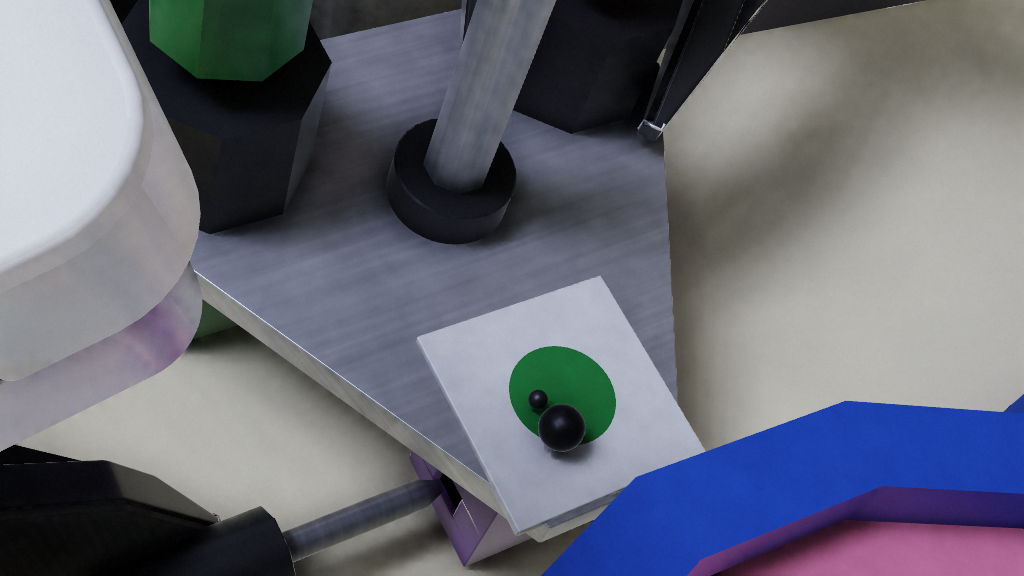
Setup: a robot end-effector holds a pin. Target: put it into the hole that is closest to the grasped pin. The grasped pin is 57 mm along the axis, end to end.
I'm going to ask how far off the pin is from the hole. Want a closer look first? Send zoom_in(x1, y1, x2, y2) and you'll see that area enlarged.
zoom_in(230, 346, 460, 576)
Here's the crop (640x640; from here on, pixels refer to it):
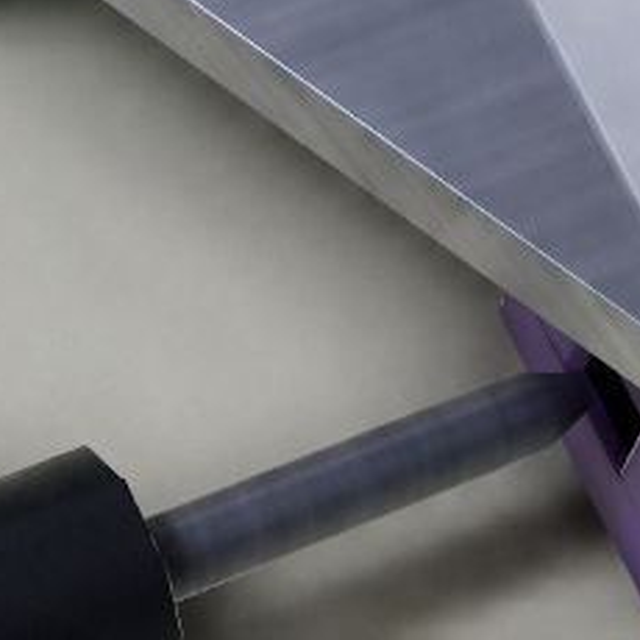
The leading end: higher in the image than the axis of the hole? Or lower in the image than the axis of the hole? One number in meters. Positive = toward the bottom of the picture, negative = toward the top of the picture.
-0.0008
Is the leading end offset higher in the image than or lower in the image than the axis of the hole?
Higher
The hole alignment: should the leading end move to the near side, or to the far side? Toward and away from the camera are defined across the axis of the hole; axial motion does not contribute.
Far side
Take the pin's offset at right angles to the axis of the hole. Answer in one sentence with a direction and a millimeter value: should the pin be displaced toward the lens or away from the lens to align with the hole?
It should be displaced 1.8 mm away from the lens.
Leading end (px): [589, 387]
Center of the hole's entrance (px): [608, 396]
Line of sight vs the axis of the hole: 69°
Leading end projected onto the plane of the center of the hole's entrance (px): [612, 379]
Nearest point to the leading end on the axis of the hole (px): [585, 404]
